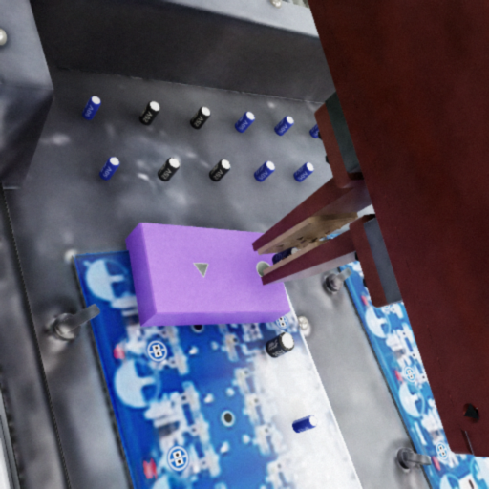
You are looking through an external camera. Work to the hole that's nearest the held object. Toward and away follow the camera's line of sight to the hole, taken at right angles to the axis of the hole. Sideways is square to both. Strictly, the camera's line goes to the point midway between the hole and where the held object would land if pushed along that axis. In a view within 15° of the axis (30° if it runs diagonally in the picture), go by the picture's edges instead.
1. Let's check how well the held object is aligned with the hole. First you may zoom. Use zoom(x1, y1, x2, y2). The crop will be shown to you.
zoom(220, 220, 320, 320)
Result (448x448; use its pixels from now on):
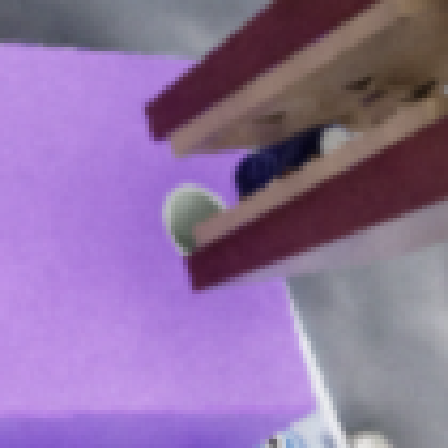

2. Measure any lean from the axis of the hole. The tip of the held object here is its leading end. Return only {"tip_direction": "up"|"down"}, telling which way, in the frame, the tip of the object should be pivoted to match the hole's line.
{"tip_direction": "down"}

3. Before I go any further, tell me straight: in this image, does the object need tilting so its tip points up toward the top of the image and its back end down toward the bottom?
No

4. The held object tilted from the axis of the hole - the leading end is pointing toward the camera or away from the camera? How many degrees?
2 degrees toward

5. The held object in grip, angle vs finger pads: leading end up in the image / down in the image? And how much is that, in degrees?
Unclear from this view: probably between 6 degrees up and 23 degrees down. A closer look or another angle would help.

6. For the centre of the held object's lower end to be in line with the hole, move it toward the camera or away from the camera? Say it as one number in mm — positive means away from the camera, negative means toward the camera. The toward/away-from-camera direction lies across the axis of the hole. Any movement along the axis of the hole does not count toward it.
+0.1
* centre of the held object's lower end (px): (255, 188)
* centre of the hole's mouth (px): (201, 226)
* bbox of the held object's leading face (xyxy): [230, 156, 279, 221]
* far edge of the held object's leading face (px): (273, 175)
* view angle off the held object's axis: 49 degrees
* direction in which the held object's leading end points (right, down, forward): [-0.65, 0.32, 0.69]
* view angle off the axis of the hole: 45 degrees
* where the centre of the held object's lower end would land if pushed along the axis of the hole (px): (201, 227)
